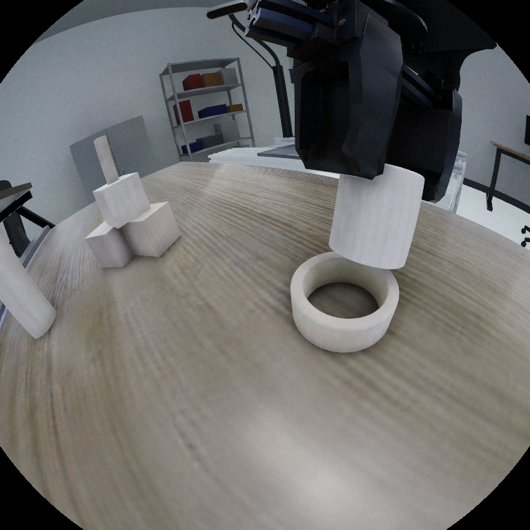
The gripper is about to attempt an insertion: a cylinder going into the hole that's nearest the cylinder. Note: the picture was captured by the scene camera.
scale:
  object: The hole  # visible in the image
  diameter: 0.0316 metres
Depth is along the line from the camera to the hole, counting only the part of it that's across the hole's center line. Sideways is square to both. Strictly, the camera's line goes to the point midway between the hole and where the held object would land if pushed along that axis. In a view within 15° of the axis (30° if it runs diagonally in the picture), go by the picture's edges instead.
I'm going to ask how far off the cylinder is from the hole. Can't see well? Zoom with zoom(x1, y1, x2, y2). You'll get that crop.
zoom(240, 130, 490, 380)
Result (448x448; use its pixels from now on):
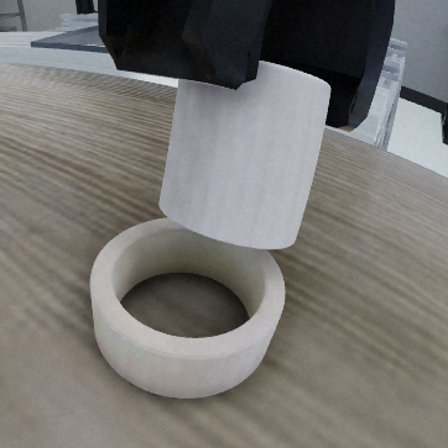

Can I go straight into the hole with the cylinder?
Not yet. Tilt the cylinder's tail end 6 degrees left and 18 degrees closer to the camera, pivoting on its lower end. Move the cylinder 6 mm left and 7 mm closer to the camera. Then slide it straight in.

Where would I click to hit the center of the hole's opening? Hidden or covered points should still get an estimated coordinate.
[189, 273]

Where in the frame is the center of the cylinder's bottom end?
[227, 218]

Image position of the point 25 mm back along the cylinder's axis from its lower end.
[253, 94]

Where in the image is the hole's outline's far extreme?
[198, 227]

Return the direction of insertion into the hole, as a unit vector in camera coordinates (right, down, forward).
[0.15, 0.78, 0.61]

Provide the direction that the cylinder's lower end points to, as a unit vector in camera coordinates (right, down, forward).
[-0.08, 0.91, 0.41]

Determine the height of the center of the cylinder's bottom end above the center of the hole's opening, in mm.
10 mm

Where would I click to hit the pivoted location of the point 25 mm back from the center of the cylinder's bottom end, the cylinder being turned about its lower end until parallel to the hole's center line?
[240, 98]

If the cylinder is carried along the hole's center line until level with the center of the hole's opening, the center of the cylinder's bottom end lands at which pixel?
[222, 255]
